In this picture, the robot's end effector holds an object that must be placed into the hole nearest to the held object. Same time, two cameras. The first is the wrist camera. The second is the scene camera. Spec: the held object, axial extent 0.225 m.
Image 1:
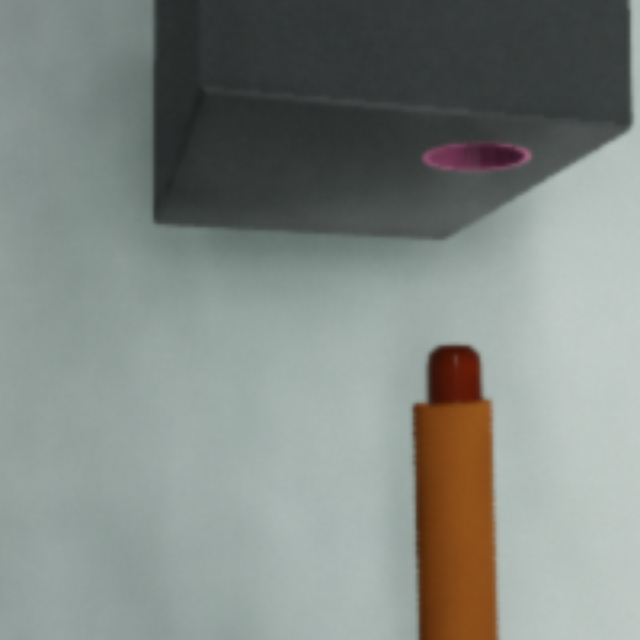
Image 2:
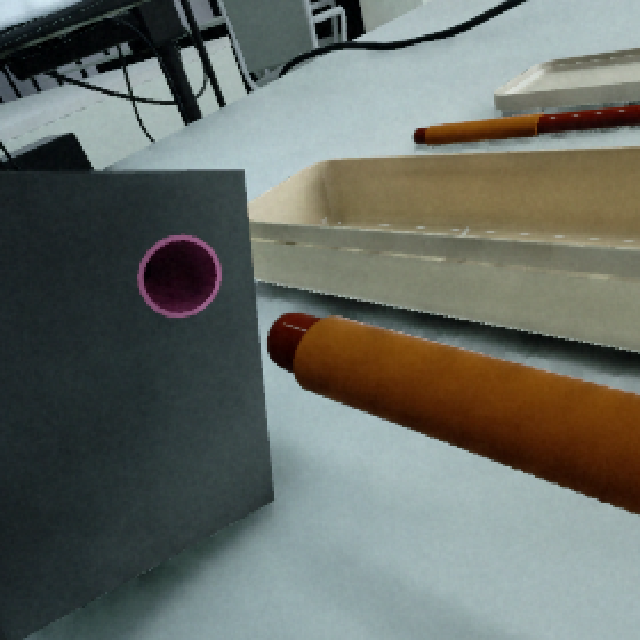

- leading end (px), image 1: (453, 344)
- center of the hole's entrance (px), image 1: (476, 157)
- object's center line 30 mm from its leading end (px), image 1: (457, 576)
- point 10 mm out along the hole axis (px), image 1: (477, 235)
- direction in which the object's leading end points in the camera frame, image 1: [-0.02, -1.00, 0.00]
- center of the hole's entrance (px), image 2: (182, 277)
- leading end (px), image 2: (280, 337)
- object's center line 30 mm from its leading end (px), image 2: (509, 412)
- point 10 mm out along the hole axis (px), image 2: (222, 284)
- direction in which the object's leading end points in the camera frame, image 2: [-0.75, -0.33, 0.57]
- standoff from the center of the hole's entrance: 23 mm
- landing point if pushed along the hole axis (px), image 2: (177, 310)
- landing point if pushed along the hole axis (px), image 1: (451, 166)
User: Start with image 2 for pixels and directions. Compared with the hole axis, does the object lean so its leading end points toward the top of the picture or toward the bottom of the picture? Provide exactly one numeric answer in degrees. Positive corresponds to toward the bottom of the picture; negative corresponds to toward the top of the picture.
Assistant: -2.3
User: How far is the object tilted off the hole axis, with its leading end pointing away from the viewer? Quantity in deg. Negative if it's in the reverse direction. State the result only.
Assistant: -2.4
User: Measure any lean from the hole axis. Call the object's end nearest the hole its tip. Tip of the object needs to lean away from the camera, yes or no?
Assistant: Yes
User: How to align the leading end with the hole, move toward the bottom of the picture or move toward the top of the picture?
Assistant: up
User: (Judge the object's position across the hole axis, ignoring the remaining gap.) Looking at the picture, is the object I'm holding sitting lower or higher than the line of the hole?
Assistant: lower
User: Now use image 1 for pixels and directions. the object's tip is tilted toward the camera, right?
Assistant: yes
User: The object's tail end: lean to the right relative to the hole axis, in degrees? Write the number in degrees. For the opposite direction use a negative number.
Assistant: 0.2
